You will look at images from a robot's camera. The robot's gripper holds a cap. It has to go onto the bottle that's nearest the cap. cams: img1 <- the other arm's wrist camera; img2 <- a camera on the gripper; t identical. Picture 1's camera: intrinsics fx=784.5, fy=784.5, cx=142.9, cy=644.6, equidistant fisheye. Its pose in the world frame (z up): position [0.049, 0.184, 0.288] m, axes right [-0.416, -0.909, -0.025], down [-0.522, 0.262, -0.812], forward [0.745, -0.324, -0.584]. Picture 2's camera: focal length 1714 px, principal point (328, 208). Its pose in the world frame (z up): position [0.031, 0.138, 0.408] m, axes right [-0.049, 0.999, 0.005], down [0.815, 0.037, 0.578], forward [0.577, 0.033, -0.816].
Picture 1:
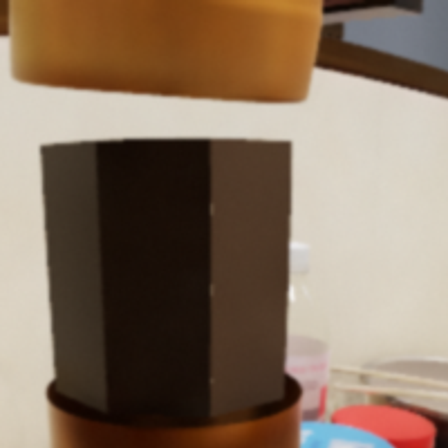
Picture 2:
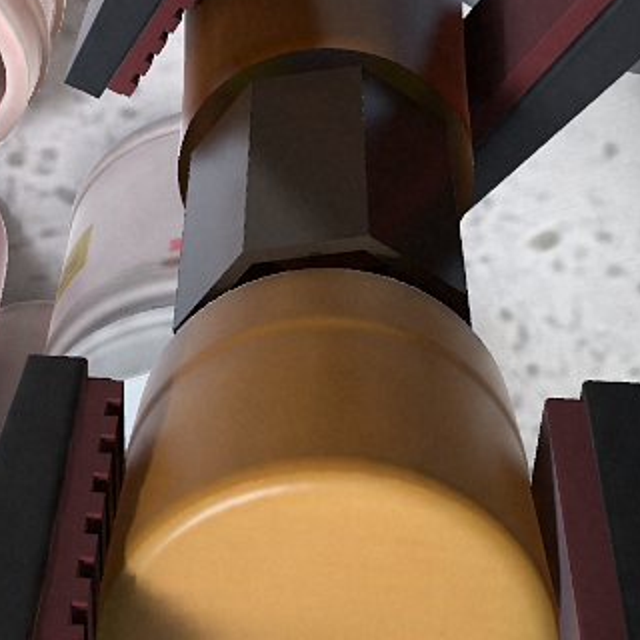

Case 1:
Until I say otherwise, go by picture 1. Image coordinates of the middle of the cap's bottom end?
(159, 82)

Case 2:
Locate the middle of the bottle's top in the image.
(170, 138)

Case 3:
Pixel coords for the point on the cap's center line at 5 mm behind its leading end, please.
(162, 41)

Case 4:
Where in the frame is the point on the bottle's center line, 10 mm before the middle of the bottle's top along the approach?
(168, 54)

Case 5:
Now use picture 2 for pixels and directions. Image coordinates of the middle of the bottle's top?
(327, 362)

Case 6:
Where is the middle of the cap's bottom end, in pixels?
(325, 435)

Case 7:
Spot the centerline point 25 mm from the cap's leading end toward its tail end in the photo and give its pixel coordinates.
(326, 610)

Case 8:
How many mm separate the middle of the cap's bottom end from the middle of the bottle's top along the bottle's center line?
6.9 mm

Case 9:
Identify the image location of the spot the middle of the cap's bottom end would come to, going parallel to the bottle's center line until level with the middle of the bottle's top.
(325, 383)

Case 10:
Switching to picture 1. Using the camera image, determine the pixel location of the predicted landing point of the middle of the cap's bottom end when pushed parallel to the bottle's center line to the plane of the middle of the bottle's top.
(160, 139)

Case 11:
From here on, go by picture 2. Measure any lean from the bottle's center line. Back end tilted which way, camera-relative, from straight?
Toward the camera.

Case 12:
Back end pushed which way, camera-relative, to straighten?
Away from the camera.

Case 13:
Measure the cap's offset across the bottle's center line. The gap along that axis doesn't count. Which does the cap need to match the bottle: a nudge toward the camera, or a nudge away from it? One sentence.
It needs a nudge toward the camera.

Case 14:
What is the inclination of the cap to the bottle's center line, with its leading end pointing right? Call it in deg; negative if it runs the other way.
0
